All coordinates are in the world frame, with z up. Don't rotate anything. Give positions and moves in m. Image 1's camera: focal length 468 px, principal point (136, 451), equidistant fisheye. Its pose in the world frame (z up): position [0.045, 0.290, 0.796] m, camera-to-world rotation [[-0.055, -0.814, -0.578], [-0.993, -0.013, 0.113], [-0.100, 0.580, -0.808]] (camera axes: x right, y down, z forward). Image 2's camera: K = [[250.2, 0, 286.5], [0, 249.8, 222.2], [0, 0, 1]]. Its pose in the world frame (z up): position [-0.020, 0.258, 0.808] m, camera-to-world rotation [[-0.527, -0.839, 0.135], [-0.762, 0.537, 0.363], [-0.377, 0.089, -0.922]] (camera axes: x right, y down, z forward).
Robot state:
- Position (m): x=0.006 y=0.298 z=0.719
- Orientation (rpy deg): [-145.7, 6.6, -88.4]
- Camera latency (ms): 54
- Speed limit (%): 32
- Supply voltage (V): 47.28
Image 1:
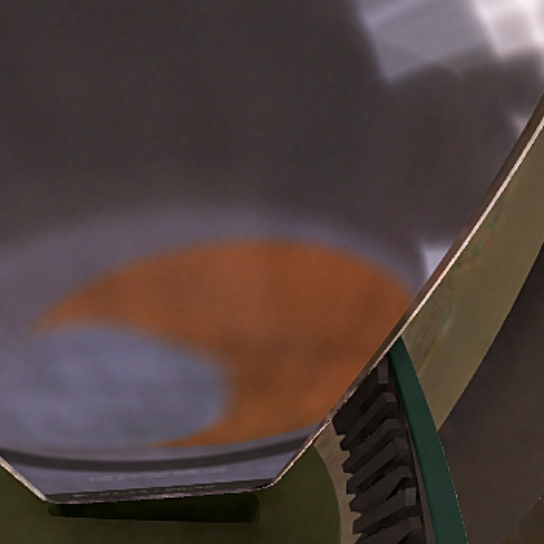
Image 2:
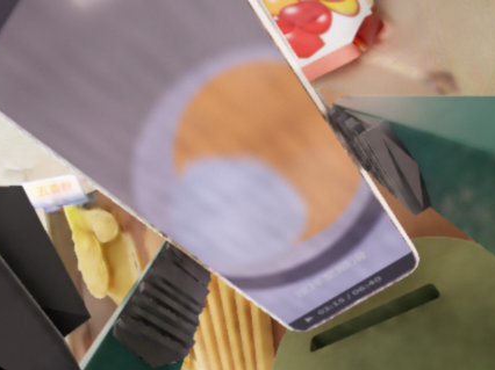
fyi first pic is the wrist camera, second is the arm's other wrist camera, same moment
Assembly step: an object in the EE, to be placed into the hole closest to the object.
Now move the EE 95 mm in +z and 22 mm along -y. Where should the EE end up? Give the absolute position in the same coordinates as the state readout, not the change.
x=0.006 y=0.276 z=0.814

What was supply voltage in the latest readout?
47.28 V

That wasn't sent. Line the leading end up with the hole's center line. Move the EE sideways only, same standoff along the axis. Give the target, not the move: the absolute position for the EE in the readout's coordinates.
x=0.006 y=0.301 z=0.719
